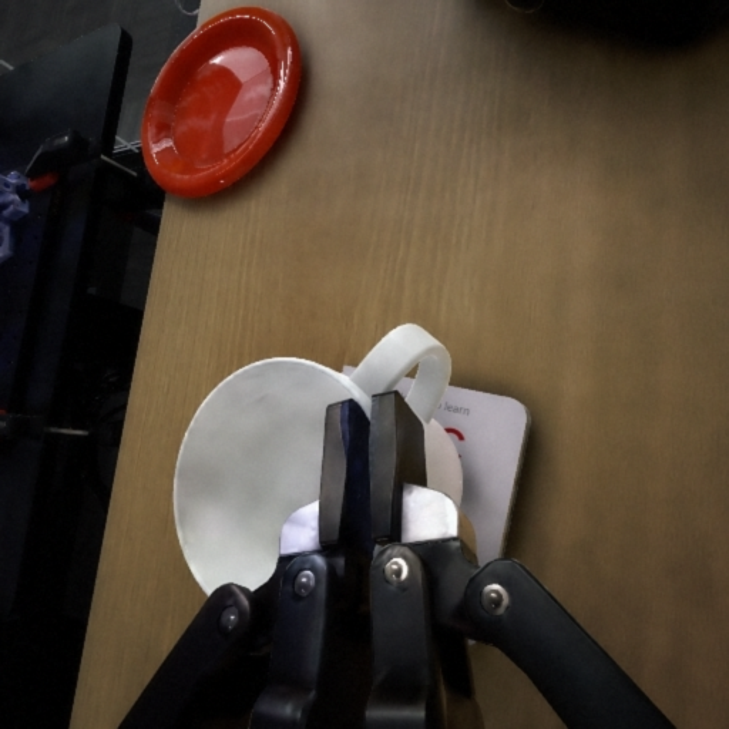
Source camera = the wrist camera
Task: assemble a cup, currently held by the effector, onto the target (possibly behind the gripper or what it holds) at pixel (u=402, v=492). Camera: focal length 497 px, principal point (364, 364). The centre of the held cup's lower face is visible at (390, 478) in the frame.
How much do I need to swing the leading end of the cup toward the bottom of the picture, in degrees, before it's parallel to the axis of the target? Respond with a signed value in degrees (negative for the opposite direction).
1
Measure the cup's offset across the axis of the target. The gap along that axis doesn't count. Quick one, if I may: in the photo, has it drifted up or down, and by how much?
Up, 6.2 mm
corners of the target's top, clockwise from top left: (342, 364), (531, 400), (479, 654), (293, 570)
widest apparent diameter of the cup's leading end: 153 px
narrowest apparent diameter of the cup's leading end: 137 px
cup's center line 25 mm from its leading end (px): (364, 480)
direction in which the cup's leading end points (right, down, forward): [0.43, 0.17, 0.89]
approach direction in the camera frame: [0.45, 0.18, 0.87]
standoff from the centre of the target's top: 11.6 mm
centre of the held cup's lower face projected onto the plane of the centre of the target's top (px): (400, 477)
